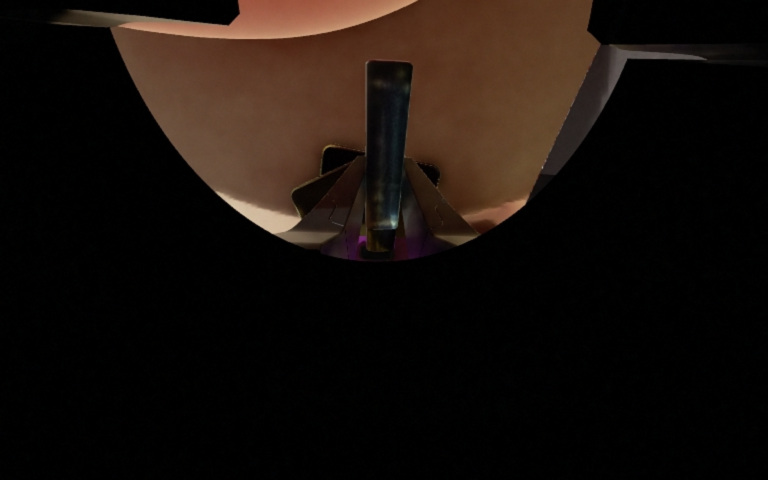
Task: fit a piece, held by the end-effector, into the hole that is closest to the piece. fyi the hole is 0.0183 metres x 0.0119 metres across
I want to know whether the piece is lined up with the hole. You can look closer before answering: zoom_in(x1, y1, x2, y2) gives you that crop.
zoom_in(290, 150, 420, 280)
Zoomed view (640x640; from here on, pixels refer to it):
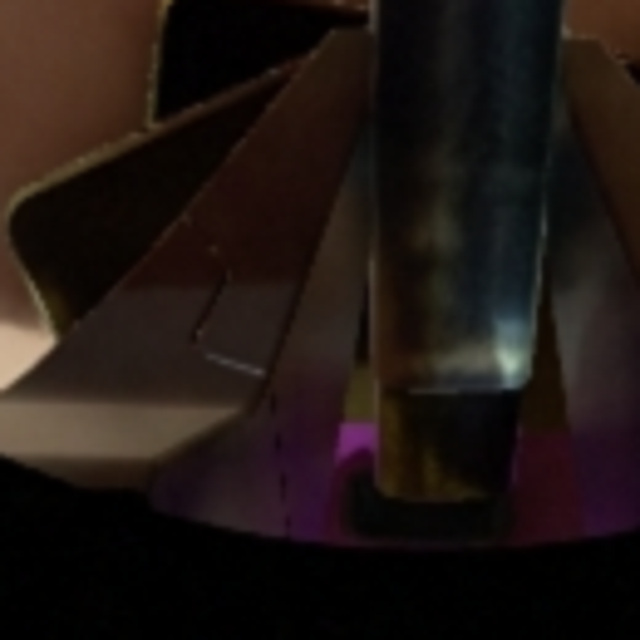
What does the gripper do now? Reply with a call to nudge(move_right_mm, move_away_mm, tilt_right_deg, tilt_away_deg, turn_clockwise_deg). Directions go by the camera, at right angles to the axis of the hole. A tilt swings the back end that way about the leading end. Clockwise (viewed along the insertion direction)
nudge(-1.9, -2.1, 0, -1, 5)
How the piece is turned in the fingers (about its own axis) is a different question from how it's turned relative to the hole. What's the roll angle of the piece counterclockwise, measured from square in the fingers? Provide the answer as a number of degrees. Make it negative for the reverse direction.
3
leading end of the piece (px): (444, 478)
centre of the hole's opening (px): (427, 505)
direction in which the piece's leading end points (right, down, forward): [-0.05, 0.78, 0.62]
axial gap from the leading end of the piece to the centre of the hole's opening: 2.4 mm
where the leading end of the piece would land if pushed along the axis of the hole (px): (443, 493)
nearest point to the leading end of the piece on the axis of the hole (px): (428, 490)
